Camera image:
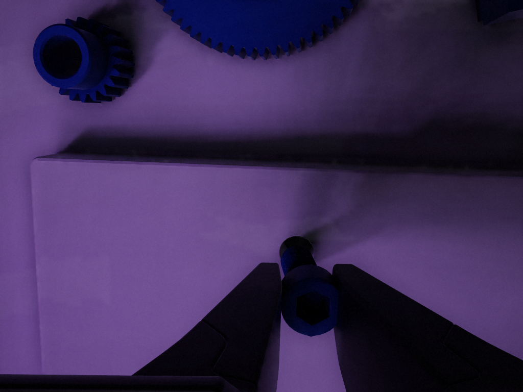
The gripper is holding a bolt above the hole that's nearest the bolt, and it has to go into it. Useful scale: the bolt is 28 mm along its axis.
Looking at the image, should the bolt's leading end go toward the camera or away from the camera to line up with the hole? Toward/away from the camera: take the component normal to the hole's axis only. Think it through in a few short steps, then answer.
Leading end at (296, 260), hole at (296, 252)
Gap along the axis ≈ 4.0 mm
Pushed straight in, it lands at (297, 255)
Its miss has a component of 2.5 px away from the camera
Scale that way ≈ 3.61 px/mm
Offset = 2.5 / 3.61 = 0.7 mm
=> toward

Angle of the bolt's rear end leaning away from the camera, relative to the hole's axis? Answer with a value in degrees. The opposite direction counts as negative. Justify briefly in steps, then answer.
If it were straight, the bolt would be seen about 18° from end-on
It's seen about 20° from end-on
Its rear end leans 20 - 18 = 2° away from the camera, so its leading end points toward the camera
=> 2

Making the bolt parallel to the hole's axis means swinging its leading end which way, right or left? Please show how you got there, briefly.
Leading end at (296, 260)
20 mm back along its center line: (303, 291)
If it were straight, that would be at (292, 287)
The difference has a component of 12.0 px right
At about 4.61 px/mm, that's 12.0 / 4.61 = 2.6 mm
Its rear end leans asin(2.6 / 20) = 7° that way, so its leading end points left
=> right

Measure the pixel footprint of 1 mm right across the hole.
3.8

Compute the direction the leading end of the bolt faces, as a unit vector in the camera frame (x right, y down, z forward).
[-0.01, -0.21, 0.98]
